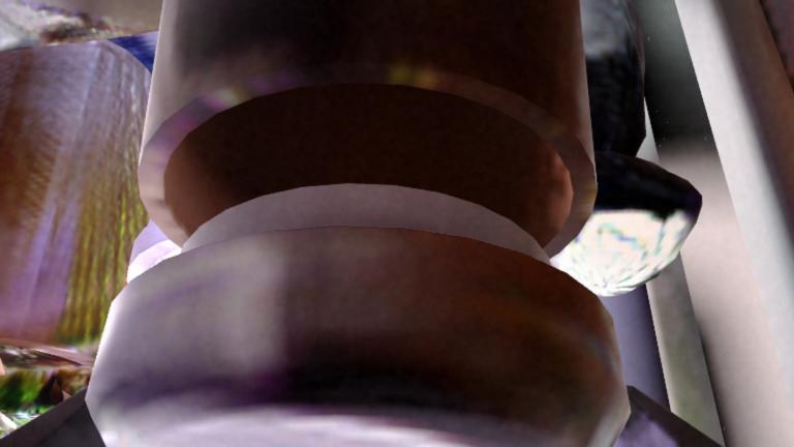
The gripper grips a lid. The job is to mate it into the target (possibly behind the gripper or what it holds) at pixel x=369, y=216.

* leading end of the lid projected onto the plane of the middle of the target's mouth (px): (368, 231)
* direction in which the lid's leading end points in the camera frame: [0.00, -0.82, 0.57]
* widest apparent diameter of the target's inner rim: 409 px
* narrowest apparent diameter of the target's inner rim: 213 px
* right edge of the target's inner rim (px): (566, 222)
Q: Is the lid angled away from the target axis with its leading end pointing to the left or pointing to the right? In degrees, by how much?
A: 0°
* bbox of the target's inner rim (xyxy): [163, 83, 571, 295]
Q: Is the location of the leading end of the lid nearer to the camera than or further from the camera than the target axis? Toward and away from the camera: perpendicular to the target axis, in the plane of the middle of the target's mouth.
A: further
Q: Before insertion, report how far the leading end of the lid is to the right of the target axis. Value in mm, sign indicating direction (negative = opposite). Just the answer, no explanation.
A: -0.2
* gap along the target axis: 13.3 mm
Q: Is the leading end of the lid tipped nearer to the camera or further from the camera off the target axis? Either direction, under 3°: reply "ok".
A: further
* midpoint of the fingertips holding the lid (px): (361, 414)
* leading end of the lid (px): (366, 296)
